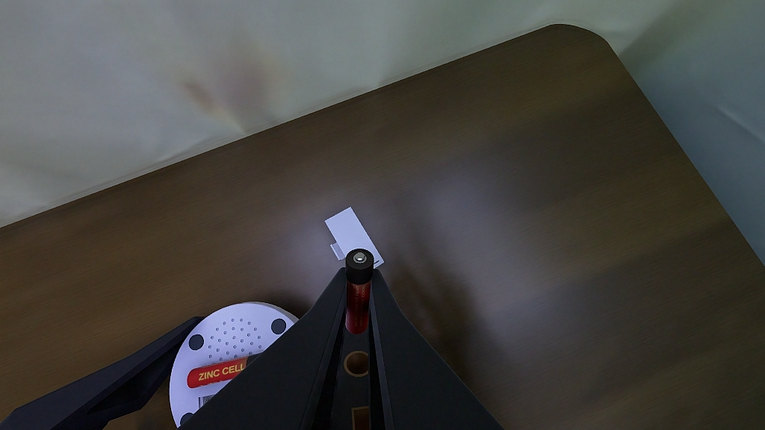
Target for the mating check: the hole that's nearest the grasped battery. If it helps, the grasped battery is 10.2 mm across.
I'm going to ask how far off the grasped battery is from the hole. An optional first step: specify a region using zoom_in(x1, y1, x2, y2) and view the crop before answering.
zoom_in(250, 230, 430, 410)
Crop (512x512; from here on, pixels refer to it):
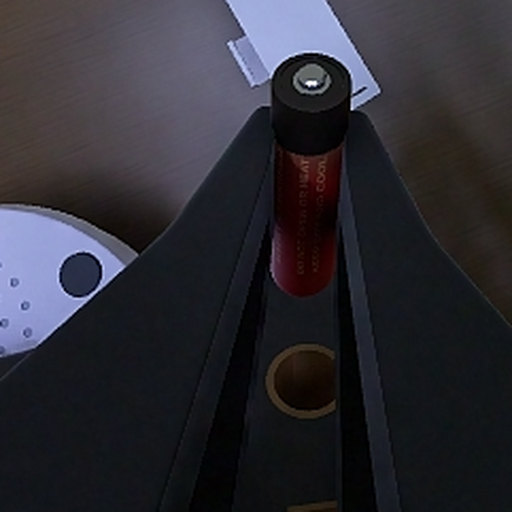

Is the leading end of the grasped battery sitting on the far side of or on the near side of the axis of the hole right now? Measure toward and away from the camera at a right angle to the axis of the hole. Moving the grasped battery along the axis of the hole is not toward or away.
near side

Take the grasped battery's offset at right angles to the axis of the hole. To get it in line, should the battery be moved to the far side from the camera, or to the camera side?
To the far side from the camera, 3.0 mm.

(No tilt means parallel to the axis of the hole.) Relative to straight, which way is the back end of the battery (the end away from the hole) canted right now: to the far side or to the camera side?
Camera side

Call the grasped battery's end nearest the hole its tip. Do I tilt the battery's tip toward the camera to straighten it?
Yes.

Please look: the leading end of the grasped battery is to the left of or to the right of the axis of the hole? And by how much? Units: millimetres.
2.1 mm left

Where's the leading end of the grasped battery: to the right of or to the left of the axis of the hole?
left

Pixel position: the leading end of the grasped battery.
(303, 268)

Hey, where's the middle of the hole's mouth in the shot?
(307, 379)

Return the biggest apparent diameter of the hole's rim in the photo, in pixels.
69

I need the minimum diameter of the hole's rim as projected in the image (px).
61

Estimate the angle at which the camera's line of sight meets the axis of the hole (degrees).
39

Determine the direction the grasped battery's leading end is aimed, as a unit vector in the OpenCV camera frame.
[-0.08, 0.79, 0.61]

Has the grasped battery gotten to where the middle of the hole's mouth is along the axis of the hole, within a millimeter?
no

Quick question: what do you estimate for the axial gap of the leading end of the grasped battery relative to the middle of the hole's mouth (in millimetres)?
28.3

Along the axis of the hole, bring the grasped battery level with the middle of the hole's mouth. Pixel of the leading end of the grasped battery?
(294, 394)
